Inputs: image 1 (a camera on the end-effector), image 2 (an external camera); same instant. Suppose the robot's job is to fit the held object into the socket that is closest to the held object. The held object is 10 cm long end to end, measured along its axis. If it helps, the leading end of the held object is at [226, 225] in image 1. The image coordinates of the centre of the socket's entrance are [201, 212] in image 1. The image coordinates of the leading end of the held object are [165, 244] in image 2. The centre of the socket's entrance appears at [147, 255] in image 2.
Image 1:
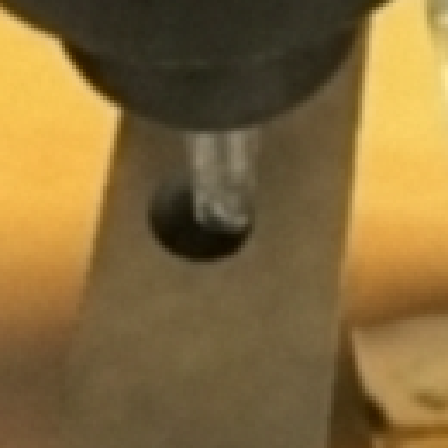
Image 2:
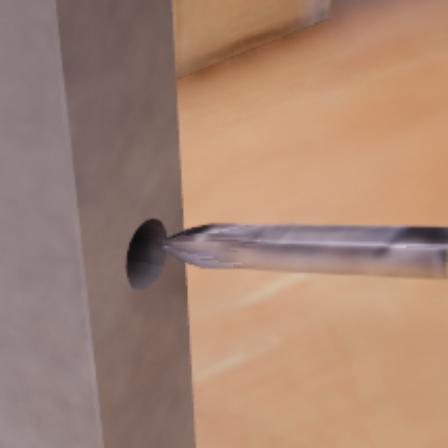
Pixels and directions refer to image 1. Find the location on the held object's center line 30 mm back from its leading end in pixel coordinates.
[219, 70]
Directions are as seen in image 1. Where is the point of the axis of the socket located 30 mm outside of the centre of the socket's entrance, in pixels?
[222, 24]
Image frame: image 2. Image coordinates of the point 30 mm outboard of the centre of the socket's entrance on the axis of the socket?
[360, 302]
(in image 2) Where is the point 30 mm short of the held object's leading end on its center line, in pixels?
[401, 252]
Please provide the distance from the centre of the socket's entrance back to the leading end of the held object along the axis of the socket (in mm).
5 mm
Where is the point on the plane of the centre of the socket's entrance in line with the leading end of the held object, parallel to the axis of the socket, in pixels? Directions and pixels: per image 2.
[134, 237]
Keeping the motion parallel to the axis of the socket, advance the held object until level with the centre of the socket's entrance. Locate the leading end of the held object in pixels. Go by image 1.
[223, 253]
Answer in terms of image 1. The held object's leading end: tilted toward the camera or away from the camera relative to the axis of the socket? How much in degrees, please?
Away, 7.2°
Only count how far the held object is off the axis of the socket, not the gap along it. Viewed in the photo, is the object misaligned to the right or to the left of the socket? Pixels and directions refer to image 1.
Right
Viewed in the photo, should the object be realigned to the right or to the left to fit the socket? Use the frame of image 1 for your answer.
Left
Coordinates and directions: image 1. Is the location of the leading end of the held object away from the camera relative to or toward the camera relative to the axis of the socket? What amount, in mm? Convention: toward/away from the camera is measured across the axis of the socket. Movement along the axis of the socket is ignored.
Toward, 4 mm
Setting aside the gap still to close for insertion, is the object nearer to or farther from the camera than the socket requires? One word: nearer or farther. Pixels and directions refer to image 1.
nearer
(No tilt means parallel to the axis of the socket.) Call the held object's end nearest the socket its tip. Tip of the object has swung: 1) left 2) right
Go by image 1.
2
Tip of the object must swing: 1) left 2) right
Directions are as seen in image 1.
1
